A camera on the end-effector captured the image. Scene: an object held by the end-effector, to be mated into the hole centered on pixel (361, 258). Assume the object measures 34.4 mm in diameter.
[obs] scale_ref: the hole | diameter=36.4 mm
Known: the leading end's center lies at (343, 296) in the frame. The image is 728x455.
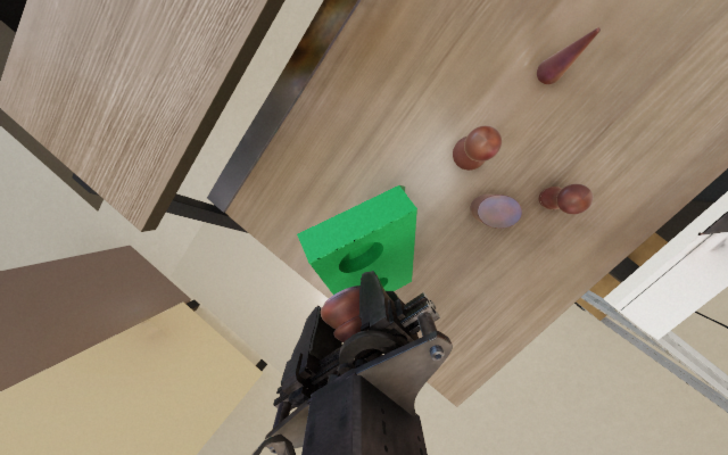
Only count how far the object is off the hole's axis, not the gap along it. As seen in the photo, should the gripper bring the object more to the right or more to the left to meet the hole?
It should bring it more to the right.
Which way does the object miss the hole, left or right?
left
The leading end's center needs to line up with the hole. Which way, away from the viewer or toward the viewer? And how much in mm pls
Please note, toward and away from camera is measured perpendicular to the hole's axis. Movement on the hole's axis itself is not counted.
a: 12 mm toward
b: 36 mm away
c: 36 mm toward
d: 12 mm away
d
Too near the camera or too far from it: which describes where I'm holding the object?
Too near the camera.
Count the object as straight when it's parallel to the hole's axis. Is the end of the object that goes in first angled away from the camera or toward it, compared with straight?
toward
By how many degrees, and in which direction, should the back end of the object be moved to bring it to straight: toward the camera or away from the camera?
4°, toward the camera
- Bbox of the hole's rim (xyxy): [338, 242, 383, 272]
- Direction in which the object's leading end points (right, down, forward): [-0.43, -0.78, 0.45]
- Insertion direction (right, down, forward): [-0.44, -0.74, 0.51]
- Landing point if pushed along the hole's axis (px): (329, 266)
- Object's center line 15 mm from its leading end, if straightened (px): (353, 318)
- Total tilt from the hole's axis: 4°
